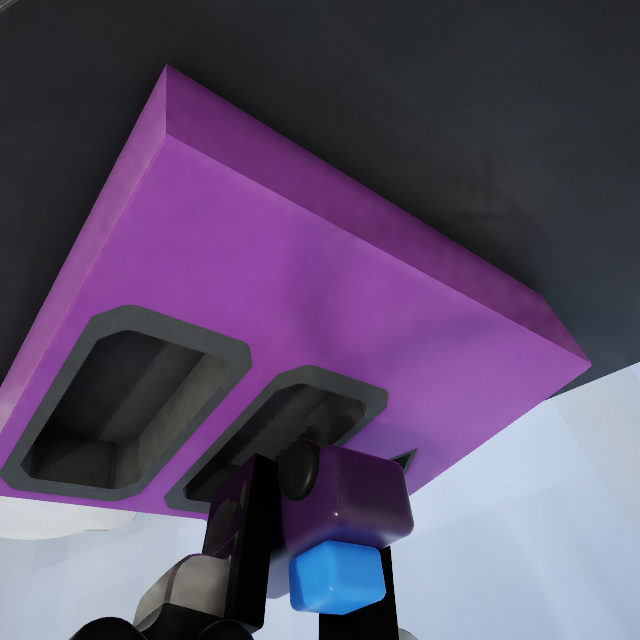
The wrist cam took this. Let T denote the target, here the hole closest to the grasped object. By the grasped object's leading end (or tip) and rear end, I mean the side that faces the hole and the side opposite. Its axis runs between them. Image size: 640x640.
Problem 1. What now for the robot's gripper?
Tilt the grasped object's rear end 6° right and 3° to the near side, pivoting on its leading end. Move the grasped object 5.7 mm left. Then push it straight in.
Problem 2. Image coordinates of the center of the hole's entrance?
(271,453)
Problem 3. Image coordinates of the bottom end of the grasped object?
(297,481)
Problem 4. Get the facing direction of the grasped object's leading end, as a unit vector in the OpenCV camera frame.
[-0.09, -0.75, 0.65]
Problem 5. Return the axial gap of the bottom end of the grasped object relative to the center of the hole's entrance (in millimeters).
9.5
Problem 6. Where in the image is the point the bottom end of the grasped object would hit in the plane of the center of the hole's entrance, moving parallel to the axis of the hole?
(291,450)
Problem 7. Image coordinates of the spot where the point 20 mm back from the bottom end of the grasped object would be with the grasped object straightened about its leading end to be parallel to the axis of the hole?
(311,556)
